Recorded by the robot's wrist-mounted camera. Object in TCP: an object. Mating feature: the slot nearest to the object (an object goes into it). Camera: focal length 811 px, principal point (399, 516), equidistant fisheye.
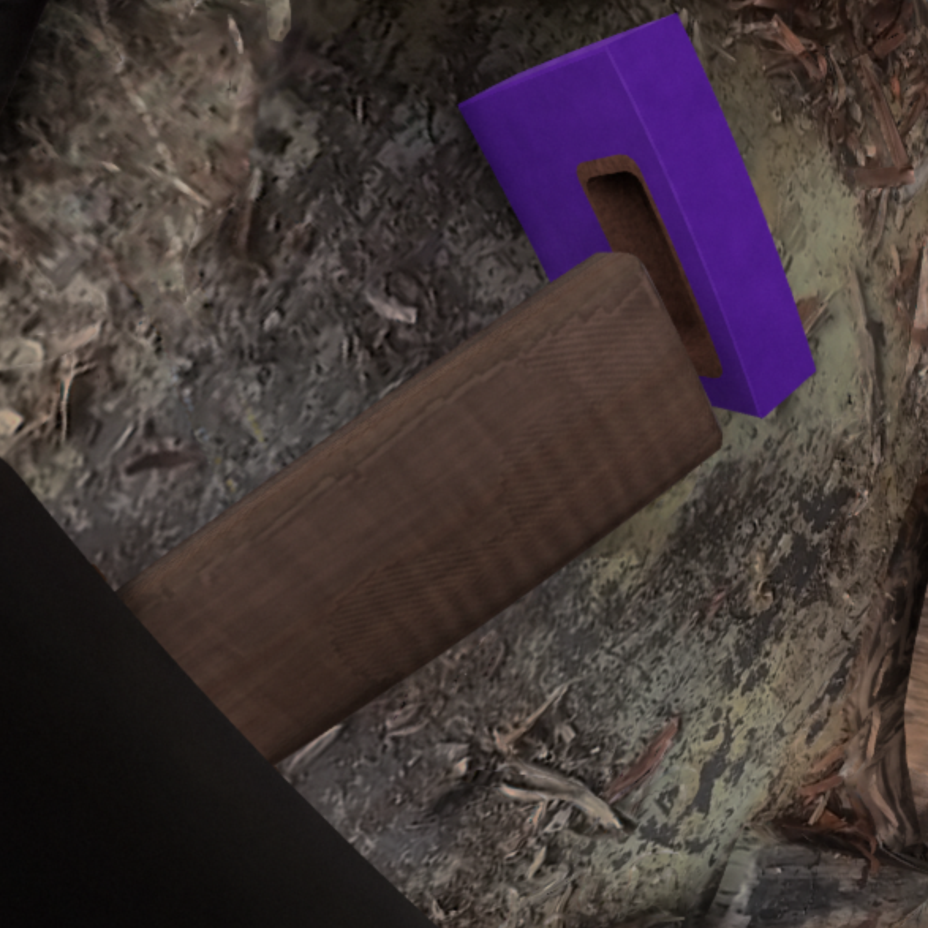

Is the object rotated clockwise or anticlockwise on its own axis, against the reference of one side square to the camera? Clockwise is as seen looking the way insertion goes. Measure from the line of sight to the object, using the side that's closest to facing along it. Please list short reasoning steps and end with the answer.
Across its leading end, its midline runs from (620, 249) to (709, 435)
Square to the camera, that would run from (602, 256) to (731, 438)
So it's rolled about 24° clockwise
=> clockwise

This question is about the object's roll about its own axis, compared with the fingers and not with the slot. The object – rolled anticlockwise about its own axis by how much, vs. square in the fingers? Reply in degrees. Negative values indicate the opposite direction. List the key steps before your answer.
Across its leading end, its midline runs from (620, 249) to (709, 435)
Square in the fingers, that would run from (621, 249) to (708, 435)
So it's rolled about 0°
=> 0

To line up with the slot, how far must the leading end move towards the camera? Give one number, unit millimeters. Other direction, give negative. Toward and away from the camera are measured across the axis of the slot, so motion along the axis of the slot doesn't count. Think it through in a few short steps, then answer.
Leading end at (668, 346), slot at (651, 270)
Gap along the axis ≈ 19.9 mm
Pushed straight in, it lands at (728, 300)
Its miss has a component of 44.2 px nearer to the camera
Scale that way ≈ 2.41 px/mm
Offset = 44.2 / 2.41 = 18.3 mm
=> -18.3

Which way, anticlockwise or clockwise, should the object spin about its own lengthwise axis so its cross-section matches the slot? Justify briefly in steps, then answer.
Across its leading end, its midline runs from (620, 249) to (709, 435)
Matched to the slot, that would run from (622, 249) to (707, 434)
So it's rolled about 2° anticlockwise
=> clockwise

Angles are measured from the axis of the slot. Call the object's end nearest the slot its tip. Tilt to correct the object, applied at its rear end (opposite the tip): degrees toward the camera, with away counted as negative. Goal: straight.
7°

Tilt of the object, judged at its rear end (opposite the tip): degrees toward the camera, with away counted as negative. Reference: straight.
-7°

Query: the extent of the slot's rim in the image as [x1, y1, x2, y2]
[581, 169, 717, 366]

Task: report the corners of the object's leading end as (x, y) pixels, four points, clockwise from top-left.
(601, 248), (642, 250), (731, 444), (689, 427)

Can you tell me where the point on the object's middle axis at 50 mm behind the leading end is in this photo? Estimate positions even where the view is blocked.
(477, 482)

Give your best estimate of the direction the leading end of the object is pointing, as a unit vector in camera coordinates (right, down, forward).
[0.82, -0.58, 0.02]
